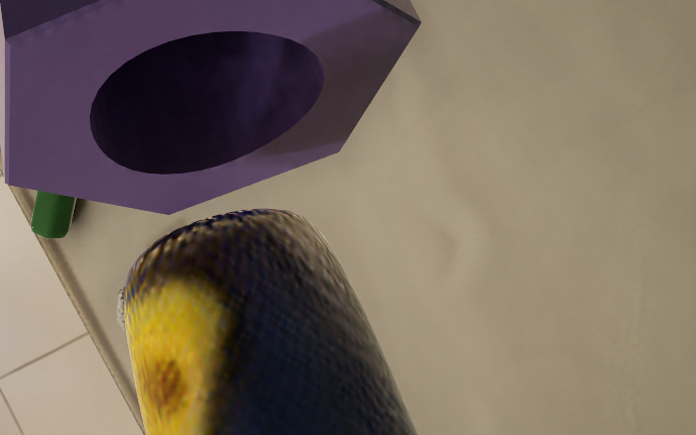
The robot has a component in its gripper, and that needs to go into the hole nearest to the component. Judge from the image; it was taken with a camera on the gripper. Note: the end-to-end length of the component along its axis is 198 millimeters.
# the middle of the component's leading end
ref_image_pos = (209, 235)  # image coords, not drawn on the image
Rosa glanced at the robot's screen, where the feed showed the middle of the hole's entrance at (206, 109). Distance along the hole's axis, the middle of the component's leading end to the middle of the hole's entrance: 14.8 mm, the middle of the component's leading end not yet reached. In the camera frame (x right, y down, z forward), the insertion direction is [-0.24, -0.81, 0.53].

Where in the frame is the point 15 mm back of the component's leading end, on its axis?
(246, 343)
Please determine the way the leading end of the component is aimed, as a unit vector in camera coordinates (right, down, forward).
[-0.31, -0.84, 0.44]
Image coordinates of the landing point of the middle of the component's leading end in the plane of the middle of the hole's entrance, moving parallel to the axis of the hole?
(184, 143)
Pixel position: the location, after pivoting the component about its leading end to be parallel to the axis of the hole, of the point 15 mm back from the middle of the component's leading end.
(238, 343)
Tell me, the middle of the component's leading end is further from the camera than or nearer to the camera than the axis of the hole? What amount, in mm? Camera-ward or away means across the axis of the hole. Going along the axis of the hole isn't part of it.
7.3 mm further
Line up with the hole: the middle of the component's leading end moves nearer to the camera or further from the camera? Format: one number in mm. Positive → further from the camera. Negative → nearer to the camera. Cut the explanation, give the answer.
-7.3
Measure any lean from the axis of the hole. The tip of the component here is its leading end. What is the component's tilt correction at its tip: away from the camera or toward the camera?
The tip needs 6° away from the camera.
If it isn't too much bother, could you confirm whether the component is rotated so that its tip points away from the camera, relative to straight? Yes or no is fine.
No
